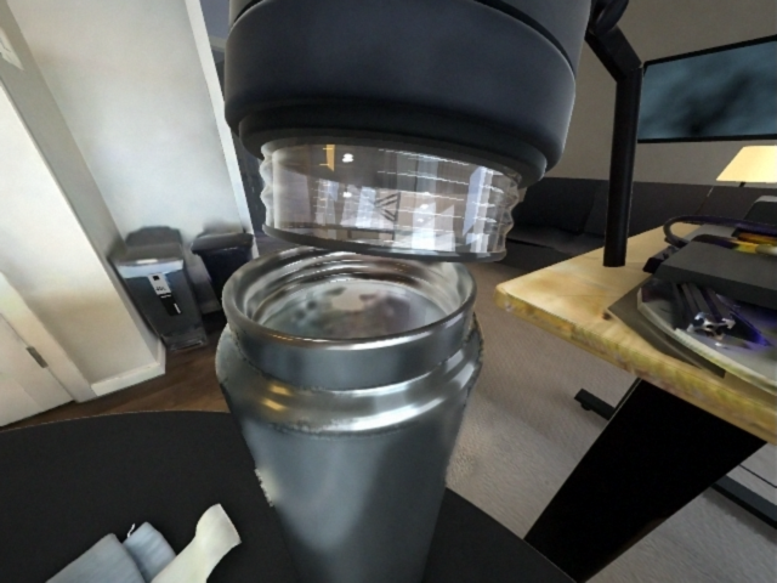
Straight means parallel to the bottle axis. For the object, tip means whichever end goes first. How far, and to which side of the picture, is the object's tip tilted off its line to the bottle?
5° to the left
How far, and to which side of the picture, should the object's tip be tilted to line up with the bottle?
5° to the right
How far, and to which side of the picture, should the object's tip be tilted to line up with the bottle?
5° to the right
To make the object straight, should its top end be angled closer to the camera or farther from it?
It should be angled closer to the camera.
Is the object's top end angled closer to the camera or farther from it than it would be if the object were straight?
It's angled farther from the camera.
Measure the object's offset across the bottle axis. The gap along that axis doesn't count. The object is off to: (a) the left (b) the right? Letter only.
b
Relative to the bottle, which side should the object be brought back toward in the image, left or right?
Left
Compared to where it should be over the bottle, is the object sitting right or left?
right
